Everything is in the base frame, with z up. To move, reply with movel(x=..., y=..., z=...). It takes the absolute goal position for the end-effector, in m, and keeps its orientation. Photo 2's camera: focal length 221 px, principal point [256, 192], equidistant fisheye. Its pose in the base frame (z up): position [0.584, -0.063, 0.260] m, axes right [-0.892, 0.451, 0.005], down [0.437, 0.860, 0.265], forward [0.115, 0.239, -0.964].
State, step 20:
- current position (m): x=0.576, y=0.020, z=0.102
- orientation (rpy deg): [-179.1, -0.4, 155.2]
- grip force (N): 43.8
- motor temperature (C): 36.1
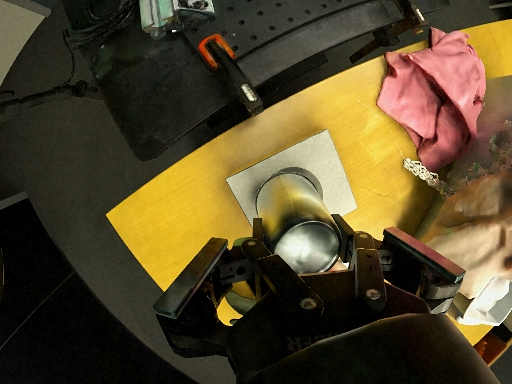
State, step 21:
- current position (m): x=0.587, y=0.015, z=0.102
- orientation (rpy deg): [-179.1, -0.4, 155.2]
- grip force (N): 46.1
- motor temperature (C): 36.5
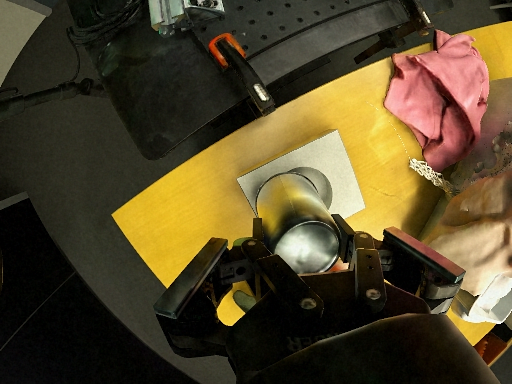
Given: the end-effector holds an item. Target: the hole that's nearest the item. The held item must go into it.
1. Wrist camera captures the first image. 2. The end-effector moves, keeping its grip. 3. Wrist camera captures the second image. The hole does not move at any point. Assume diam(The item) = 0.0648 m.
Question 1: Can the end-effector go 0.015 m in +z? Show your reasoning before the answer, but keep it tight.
Now at x=0.587, y=0.015, z=0.102
Move by x=0.000, y=0.000, z=0.015
x: 0.587 + 0.000 = 0.587
y: 0.015 + 0.000 = 0.015
z: 0.102 + 0.015 = 0.117
So: movel(x=0.587, y=0.015, z=0.117)
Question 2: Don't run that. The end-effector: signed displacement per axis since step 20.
x=0.011, y=-0.005, z=0.000
